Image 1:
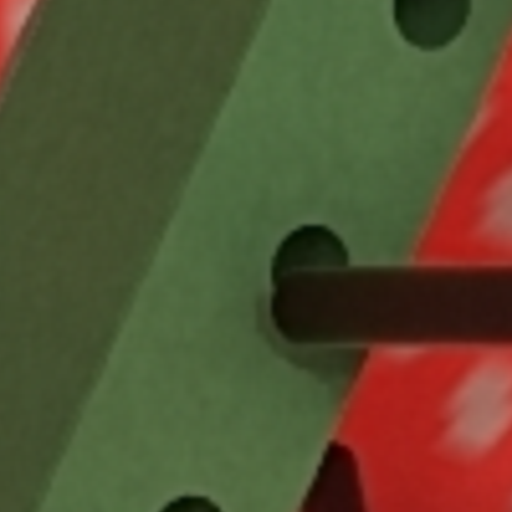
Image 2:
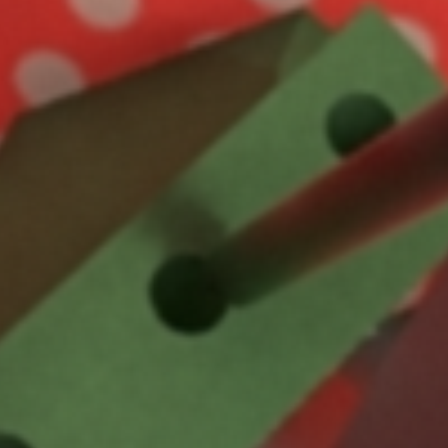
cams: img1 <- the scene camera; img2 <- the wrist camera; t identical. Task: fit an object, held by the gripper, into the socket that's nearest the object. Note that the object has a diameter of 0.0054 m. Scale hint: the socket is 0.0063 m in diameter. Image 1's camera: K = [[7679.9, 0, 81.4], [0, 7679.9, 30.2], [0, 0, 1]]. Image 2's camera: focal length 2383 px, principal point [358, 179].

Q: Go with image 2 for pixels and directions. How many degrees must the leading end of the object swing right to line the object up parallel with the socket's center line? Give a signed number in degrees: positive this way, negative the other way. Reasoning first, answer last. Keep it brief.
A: Leading end at [237, 272]
30 mm back along its center line: [351, 205]
If it were straight, that would be at [379, 162]
The difference has a component of 27.0 px left
At about 14.79 px/mm, that's 27.0 / 14.79 = 1.8 mm
Its back end leans asin(1.8 / 30) = 3° that way, so its leading end points right
So: -3
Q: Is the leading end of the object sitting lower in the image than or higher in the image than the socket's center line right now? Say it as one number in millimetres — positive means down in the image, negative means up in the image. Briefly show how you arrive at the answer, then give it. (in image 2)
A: Leading end at [237, 272], socket at [189, 294]
Gap along the axis ≈ 2.8 mm
Pushed straight in, it lands at [225, 281]
Its miss has a component of 16.0 px up in the image
Scale that way ≈ 12.77 px/mm
Offset = 16.0 / 12.77 = 1.3 mm
So: -1.3
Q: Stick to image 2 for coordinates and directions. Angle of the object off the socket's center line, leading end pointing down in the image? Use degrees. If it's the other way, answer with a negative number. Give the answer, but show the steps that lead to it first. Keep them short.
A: Leading end at [237, 272]
30 mm back along its center line: [351, 205]
If it were straight, that would be at [379, 162]
The difference has a component of 45.3 px down in the image
At about 15.04 px/mm, that's 45.3 / 15.04 = 3.0 mm
Its back end leans asin(3.0 / 30) = 6° that way, so its leading end points up in the image
So: -6
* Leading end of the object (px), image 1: [302, 306]
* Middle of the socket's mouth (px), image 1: [310, 271]
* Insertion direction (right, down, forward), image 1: [-0.51, -0.08, 0.86]
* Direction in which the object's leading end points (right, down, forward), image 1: [-0.53, 0.03, 0.85]
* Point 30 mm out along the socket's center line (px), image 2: [321, 188]
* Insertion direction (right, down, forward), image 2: [-0.35, 0.27, 0.90]
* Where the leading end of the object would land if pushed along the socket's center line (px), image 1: [280, 301]
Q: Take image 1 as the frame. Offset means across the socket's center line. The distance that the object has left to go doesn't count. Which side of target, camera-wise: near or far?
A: Near.
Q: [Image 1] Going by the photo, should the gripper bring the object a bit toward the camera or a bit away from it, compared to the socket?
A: A bit away from the camera, 1.9 mm.
